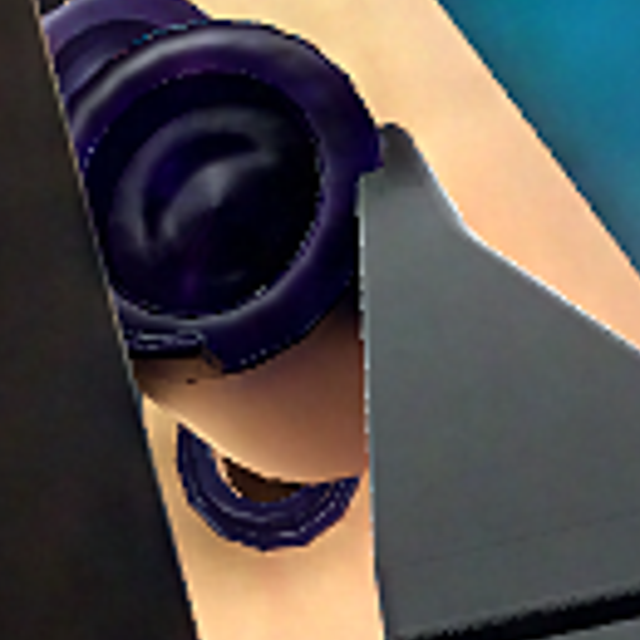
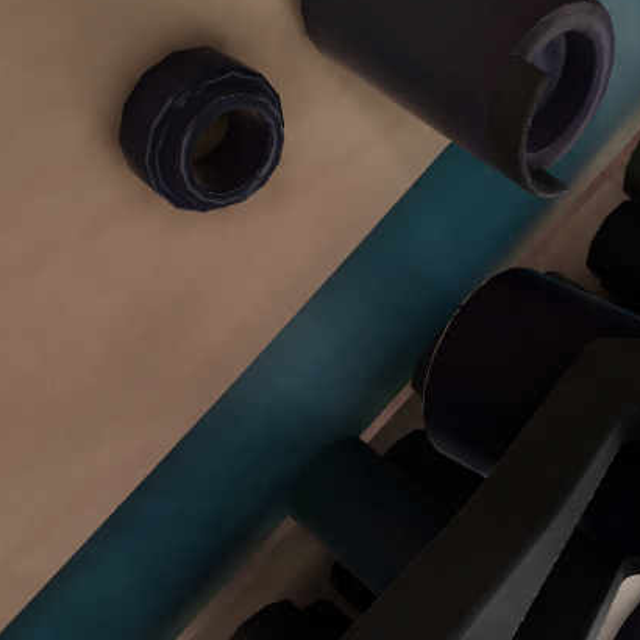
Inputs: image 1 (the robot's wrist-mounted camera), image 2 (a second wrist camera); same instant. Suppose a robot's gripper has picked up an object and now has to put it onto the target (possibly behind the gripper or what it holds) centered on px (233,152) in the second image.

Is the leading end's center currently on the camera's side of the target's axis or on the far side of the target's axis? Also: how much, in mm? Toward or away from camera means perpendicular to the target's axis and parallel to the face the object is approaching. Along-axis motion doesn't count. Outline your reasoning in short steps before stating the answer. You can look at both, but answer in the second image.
Leading end at (487, 361), target at (233, 152)
Gap along the axis ≈ 51.5 mm
Pushed straight on, it lands at (264, 193)
Its miss has a component of 50.0 px away from the camera
Scale that way ≈ 4.53 px/mm
Offset = 50.0 / 4.53 = 11.0 mm
=> far side, 11.0 mm
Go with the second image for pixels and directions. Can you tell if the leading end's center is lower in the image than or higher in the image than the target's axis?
lower
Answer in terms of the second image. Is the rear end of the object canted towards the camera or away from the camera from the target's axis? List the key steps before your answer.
If it were straight, the object would be seen about 64° from end-on
It's seen about 61° from end-on
Its rear end leans 64 - 61 = 3° towards the camera, so its leading end points away from the camera
=> towards
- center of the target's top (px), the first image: (266, 442)
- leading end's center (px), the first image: (314, 327)
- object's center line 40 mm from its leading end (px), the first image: (209, 199)
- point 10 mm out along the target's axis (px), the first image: (258, 433)
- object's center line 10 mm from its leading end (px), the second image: (541, 387)
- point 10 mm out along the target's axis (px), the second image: (274, 183)
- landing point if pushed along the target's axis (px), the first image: (341, 397)
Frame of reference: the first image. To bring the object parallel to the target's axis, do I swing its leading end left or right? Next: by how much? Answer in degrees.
left, 9°
